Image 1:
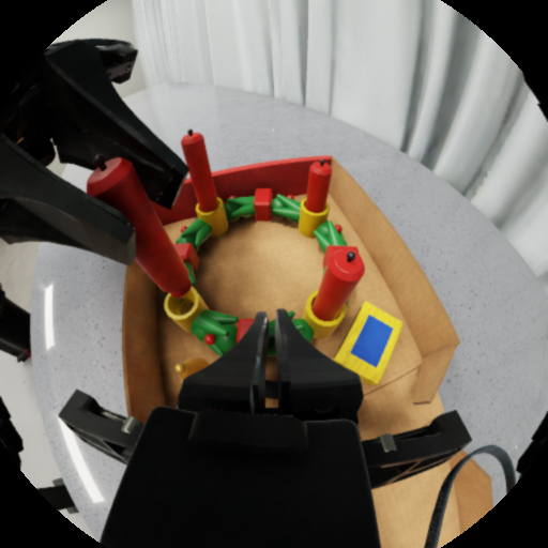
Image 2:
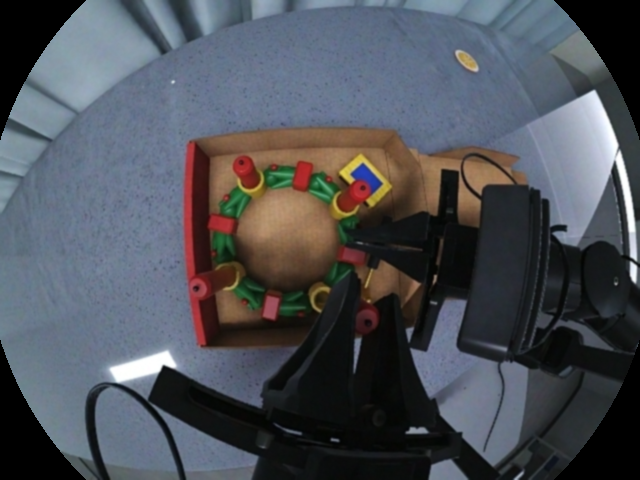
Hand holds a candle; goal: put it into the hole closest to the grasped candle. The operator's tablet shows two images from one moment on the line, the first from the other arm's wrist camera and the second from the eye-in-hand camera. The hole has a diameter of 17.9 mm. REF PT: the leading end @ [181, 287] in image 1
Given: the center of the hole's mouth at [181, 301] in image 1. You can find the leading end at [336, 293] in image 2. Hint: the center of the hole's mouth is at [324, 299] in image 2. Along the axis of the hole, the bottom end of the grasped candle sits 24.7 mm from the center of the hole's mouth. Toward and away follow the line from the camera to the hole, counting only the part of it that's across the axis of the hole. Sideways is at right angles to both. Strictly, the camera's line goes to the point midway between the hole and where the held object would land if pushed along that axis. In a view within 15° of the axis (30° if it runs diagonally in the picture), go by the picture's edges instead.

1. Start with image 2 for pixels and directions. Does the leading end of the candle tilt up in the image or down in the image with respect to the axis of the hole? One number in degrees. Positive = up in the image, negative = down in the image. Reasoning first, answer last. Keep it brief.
Leading end at [336, 293]
50 mm back along its center line: [354, 310]
If it were straight, that would be at [353, 310]
The difference has a component of 0.5 px down in the image
At about 1.72 px/mm, that's 0.5 / 1.72 = 0.3 mm
Its tail end leans asin(0.3 / 50) = 0° that way
Answer: 0

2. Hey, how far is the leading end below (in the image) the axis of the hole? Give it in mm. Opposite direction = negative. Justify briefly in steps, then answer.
Leading end at [336, 293], hole at [324, 299]
Gap along the axis ≈ 24.7 mm
Pushed straight in, it lands at [331, 288]
Its miss has a component of 11.1 px up in the image
Scale that way ≈ 1.12 px/mm
Offset = 11.1 / 1.12 = 9.9 mm
Answer: -9.9

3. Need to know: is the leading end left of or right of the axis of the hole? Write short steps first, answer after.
Leading end at [336, 293], hole at [324, 299]
Gap along the axis ≈ 24.7 mm
Pushed straight in, it lands at [331, 288]
Its miss has a component of 6.6 px right
Scale that way ≈ 1.14 px/mm
Offset = 6.6 / 1.14 = 5.8 mm
Answer: right

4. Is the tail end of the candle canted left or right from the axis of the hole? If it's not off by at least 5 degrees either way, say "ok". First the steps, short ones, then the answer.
Leading end at [336, 293]
50 mm back along its center line: [354, 310]
If it were straight, that would be at [353, 310]
The difference has a component of 1.6 px right
At about 1.74 px/mm, that's 1.6 / 1.74 = 0.9 mm
Its tail end leans asin(0.9 / 50) = 1° that way, so its leading end points left
Answer: ok
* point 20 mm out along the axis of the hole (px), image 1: [168, 285]
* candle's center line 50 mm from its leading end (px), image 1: [131, 217]
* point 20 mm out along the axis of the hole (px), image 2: [327, 305]
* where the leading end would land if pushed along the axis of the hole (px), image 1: [196, 307]
